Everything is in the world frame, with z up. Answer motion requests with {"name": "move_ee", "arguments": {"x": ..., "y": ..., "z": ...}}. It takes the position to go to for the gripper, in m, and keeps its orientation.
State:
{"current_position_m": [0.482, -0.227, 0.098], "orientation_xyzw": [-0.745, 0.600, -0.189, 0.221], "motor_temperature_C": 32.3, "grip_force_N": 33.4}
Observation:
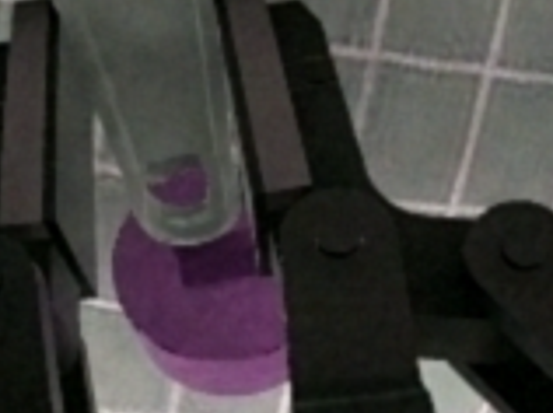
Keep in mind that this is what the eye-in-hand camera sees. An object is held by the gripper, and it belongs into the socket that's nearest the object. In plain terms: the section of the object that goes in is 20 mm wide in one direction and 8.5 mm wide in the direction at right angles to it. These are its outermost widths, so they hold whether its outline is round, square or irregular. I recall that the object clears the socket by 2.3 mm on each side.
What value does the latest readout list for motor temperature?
32.3 C

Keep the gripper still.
{"name": "move_ee", "arguments": {"x": 0.482, "y": -0.227, "z": 0.098}}
